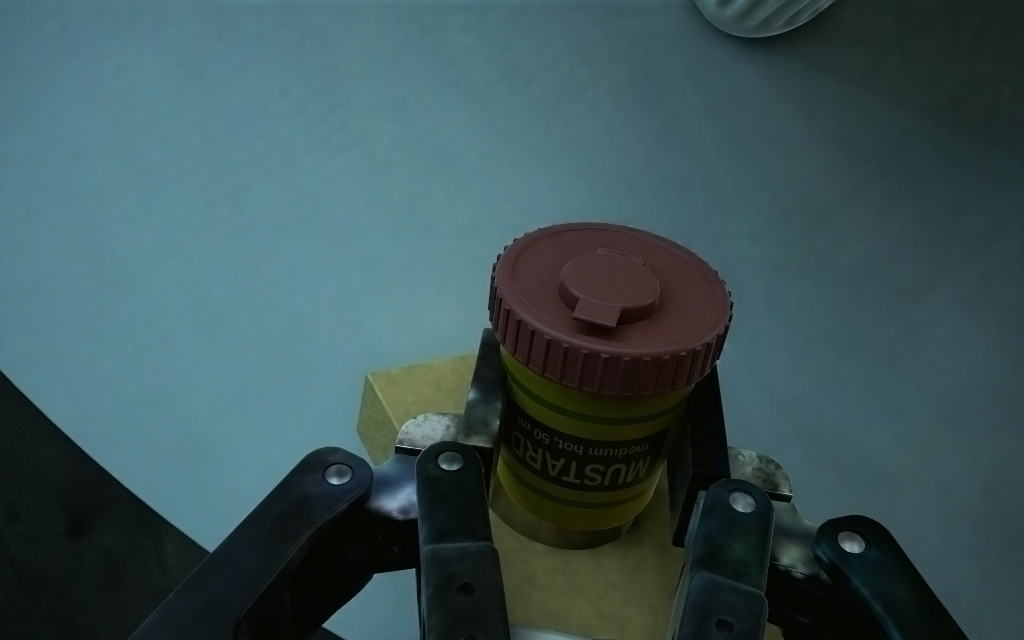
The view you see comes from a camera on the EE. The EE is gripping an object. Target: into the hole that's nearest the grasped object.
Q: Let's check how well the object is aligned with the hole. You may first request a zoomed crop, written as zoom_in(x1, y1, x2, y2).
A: zoom_in(250, 130, 760, 640)
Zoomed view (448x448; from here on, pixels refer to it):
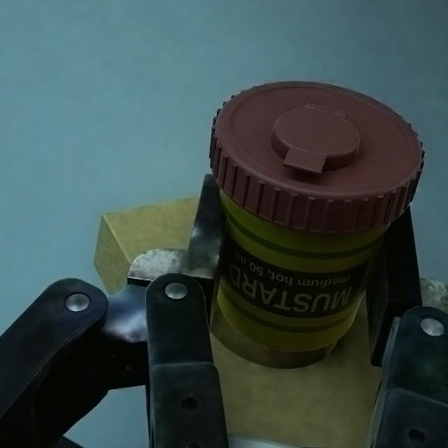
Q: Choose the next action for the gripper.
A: Tilt the object's rear end 8° to the right, pivoting on its leading end. Move the object 3.0 mm to the left and 1.6 mm further from the camera. Then slide it straight in.
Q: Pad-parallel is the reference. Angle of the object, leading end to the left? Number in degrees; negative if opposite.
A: 0
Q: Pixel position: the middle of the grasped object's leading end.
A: (285, 298)
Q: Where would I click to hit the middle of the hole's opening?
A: (270, 306)
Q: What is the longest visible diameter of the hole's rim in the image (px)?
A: 148 px
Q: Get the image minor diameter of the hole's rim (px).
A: 108 px
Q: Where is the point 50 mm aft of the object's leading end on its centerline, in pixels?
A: (315, 147)
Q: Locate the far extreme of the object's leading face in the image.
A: (302, 255)
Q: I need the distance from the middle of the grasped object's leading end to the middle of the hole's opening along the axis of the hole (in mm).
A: 6.9 mm
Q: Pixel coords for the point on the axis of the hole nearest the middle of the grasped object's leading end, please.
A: (276, 290)
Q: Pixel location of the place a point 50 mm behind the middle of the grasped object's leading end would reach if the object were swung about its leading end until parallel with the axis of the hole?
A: (344, 156)
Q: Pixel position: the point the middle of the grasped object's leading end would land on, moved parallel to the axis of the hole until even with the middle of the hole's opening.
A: (278, 315)
